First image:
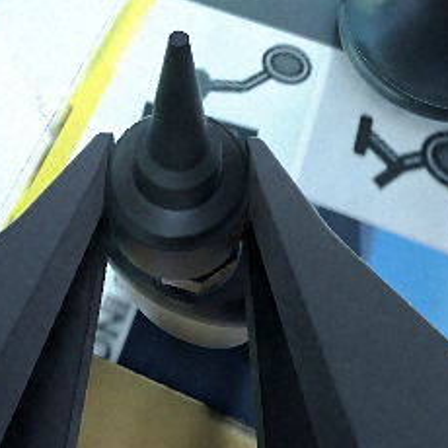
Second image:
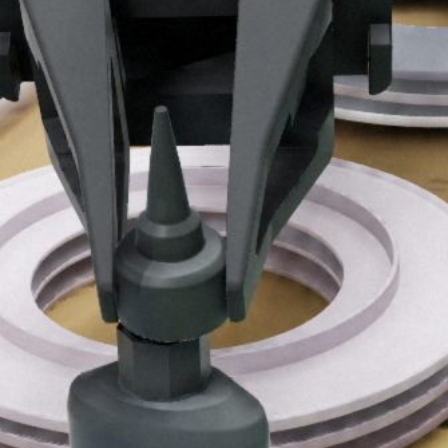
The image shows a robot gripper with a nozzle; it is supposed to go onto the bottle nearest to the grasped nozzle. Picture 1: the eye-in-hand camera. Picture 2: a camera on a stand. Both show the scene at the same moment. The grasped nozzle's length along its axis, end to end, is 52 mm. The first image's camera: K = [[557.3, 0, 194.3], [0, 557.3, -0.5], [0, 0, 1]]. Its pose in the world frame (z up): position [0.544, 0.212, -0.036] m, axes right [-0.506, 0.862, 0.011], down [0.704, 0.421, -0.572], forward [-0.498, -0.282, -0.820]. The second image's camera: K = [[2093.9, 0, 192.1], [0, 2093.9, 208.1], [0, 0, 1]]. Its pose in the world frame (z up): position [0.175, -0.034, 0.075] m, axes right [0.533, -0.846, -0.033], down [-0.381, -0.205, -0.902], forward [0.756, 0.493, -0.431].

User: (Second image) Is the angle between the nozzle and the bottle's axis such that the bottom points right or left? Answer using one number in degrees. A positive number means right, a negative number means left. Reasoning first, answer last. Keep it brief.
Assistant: Bottom at [174, 307]
50 mm back along its center line: [161, 117]
If it were straight, that would be at [166, 102]
The difference has a component of 5.2 px left
At about 4.7 px/mm, that's 5.2 / 4.7 = 1.1 mm
Its upper end leans asin(1.1 / 50) = 1° that way, so its bottom points right
Answer: 1
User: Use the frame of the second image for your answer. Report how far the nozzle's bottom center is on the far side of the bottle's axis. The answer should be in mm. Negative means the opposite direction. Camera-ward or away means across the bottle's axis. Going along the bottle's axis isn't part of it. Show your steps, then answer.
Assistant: The second image: bottom at [174, 307], bottle at [162, 323]
The first image: bottom at [177, 208], bottle at [192, 224]
Let g be the gap along the axis, d the offset away from the second image's camera, and s the offset to the right in the second image
s ≈ 2.8 mm
In the second image it looks 3.4 mm out along the axis: 0.88 g + 0.48 d = 3.4
In the first image it looks 2.9 mm out along the axis: 0.22 g - 0.97 d - 0.09 s = 2.9
Solving: g = 5.0 mm, d = -2.1 mm
Answer: -2.1
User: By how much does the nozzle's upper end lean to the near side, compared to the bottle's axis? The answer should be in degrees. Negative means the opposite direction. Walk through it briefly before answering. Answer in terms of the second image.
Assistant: If it were straight, the nozzle would be seen about 62° from end-on
It's seen about 54° from end-on
Its upper end leans 62 - 54 = 8° to the near side, so its bottom points to the far side
Answer: 8
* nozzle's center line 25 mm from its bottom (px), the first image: [178, 144]
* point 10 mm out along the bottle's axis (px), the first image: [193, 211]
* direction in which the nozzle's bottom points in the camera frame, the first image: [-0.02, 0.68, 0.73]
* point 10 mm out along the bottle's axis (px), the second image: [161, 284]
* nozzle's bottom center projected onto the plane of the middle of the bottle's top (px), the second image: [175, 327]
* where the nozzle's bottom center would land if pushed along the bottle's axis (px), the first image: [178, 215]
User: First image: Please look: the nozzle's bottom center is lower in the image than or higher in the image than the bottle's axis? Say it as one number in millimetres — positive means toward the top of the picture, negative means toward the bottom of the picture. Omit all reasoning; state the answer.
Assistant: 1.9
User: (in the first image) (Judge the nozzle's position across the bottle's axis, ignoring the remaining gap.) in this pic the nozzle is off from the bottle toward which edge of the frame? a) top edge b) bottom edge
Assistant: a
